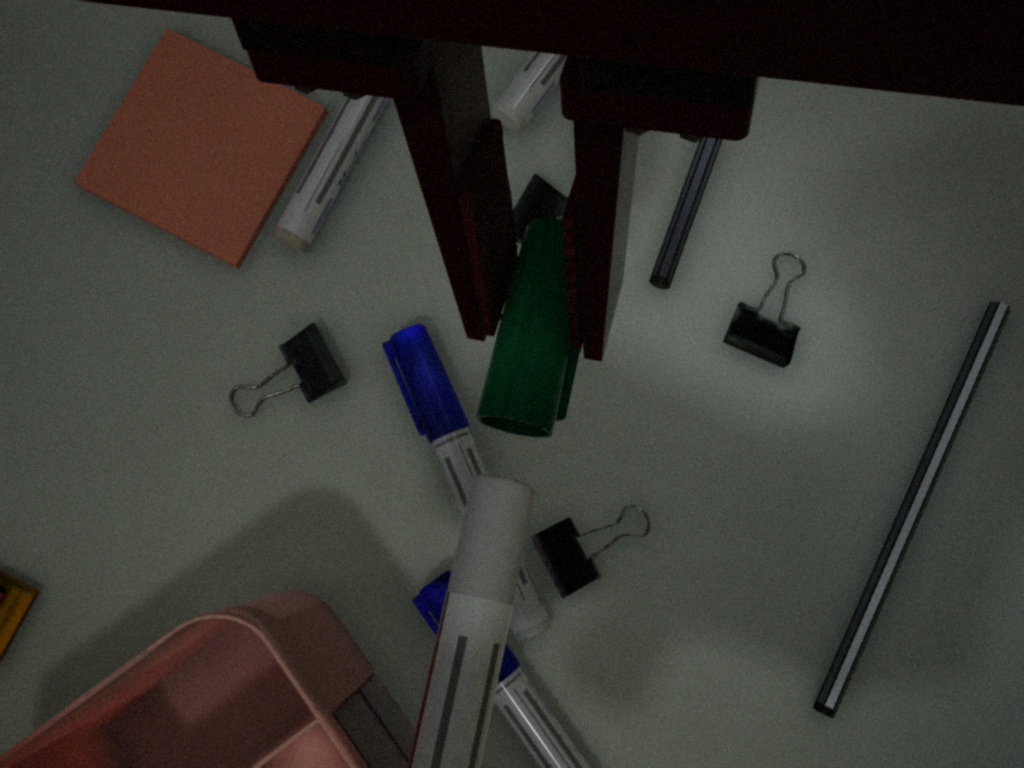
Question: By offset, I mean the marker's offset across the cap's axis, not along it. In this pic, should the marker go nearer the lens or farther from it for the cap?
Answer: Nearer

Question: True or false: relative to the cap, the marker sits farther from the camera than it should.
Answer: True

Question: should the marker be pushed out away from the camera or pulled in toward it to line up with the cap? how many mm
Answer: pulled in toward the camera, 1.9 mm
